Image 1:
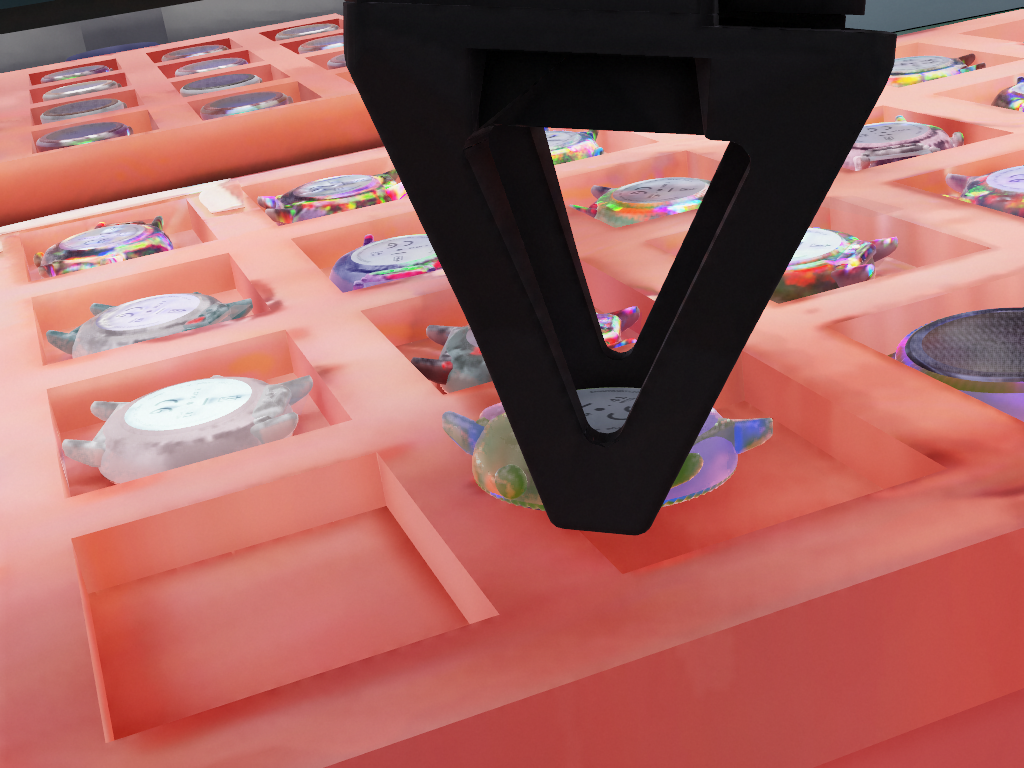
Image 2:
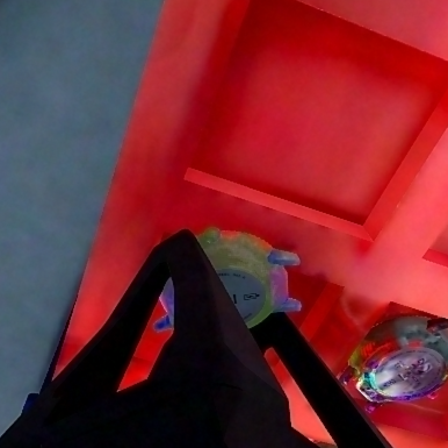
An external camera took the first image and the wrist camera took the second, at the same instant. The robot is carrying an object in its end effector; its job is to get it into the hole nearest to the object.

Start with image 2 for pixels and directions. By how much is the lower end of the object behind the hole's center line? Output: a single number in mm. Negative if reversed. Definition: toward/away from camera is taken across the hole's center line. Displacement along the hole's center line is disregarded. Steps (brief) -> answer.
Image 2: leading end at (219, 277), hole at (225, 321)
Image 1: leading end at (604, 474), hole at (690, 444)
Let g be the gap along the axis, d the offset away from image 2's camera, and s the offset to the right in image 2
s ≈ -0.5 mm
In image 2 it looks -15.0 mm out along the axis: 0.64 g + 0.77 d = -15.0
In image 1 it looks -3.6 mm out along the axis: 0.91 g + 0.33 d + 0.26 s = -3.6
Solving: g = 4.7 mm, d = -23.3 mm
Answer: -23.3
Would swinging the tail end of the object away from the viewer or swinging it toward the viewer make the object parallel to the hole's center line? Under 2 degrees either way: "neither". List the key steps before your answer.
If it were straight, the object would be seen about 35° from end-on
It's seen about 43° from end-on
Its tail end leans 43 - 35 = 8° away from the viewer, so its leading end points toward the viewer
Answer: toward
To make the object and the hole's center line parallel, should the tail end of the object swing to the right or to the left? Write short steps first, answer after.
Leading end at (219, 277)
10 mm back along its center line: (223, 298)
If it were straight, that would be at (221, 295)
The difference has a component of 1.2 px to the right
At about 3.1 px/mm, that's 1.2 / 3.1 = 0.4 mm
Its tail end leans asin(0.4 / 10) = 2° that way, so its leading end points to the left
Answer: left
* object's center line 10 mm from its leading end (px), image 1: (601, 415)
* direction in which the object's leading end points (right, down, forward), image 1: [0.06, 0.97, 0.25]
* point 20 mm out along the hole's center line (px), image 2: (229, 360)
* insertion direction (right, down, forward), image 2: [0.03, -0.52, 0.85]
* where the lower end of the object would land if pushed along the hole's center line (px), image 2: (219, 269)
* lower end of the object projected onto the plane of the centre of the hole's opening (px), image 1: (608, 500)
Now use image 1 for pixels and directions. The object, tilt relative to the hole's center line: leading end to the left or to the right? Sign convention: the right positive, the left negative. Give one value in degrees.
-4
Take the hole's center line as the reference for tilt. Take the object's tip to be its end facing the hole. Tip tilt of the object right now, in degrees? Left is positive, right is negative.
+4°
